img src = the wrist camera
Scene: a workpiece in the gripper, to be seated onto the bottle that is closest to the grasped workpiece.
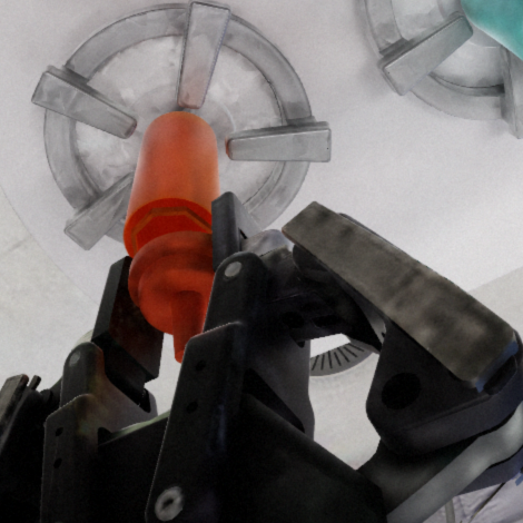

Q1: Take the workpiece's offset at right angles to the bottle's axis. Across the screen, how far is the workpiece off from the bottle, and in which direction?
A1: 5.5 mm to the right
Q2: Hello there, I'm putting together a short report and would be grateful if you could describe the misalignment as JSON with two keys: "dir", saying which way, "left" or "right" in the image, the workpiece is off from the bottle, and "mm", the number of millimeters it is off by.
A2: {"dir": "right", "mm": 5.5}
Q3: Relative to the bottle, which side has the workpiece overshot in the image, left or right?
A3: Right
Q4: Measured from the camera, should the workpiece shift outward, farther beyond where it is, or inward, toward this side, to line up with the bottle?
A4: Outward
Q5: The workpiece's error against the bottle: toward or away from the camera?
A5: Toward
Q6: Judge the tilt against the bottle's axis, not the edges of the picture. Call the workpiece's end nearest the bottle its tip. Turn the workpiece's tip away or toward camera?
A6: away
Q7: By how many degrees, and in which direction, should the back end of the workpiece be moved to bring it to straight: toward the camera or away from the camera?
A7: 4°, toward the camera
